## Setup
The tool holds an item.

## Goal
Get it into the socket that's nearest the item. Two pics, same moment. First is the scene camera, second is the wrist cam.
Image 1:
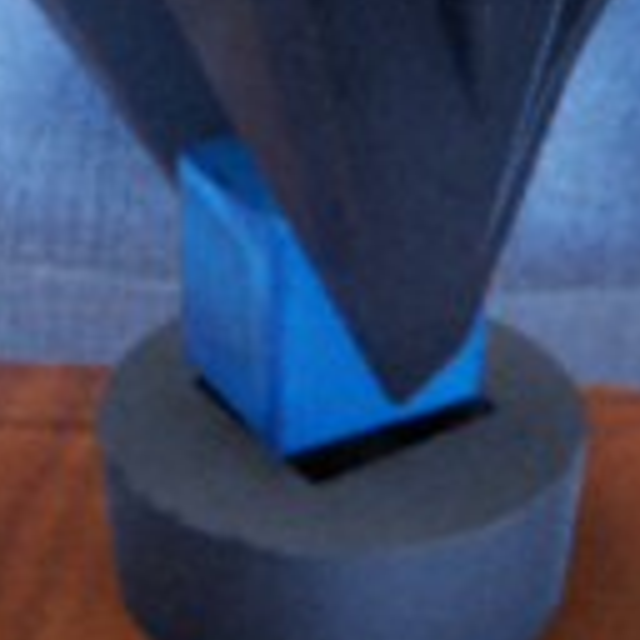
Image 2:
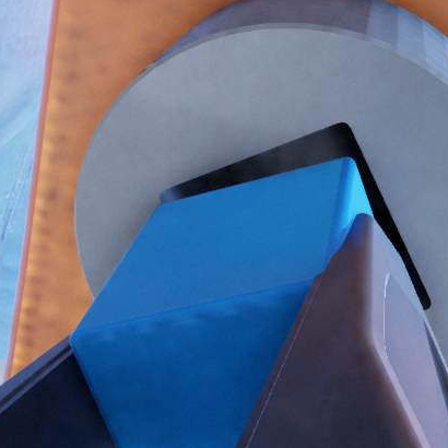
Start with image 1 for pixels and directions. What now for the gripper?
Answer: Twist the item 6° counterclockwise, as seen from its back end. Shift the item 2.3 mm right. Then slide it straight in.
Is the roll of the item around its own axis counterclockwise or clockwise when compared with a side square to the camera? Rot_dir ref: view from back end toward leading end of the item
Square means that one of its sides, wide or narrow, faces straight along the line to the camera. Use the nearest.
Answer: Counterclockwise
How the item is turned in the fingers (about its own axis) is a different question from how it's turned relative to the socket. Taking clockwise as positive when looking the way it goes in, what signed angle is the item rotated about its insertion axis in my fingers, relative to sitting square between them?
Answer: 5°
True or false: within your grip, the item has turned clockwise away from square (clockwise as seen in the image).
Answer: True
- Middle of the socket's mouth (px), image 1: (342, 393)
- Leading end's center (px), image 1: (325, 375)
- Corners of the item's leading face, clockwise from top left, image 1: (179, 353), (365, 306), (480, 398), (275, 462)
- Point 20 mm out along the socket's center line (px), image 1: (346, 256)
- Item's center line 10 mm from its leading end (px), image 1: (326, 307)
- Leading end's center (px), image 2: (285, 273)
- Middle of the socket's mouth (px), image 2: (294, 250)
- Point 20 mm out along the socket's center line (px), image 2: (270, 340)
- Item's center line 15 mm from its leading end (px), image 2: (267, 343)
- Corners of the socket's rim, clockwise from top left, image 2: (155, 193), (346, 119), (434, 308), (247, 366)
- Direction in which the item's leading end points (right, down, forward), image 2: [0.15, -0.28, 0.95]
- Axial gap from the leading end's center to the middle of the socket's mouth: 2.6 mm
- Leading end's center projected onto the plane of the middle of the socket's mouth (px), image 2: (288, 263)
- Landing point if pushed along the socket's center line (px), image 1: (325, 391)
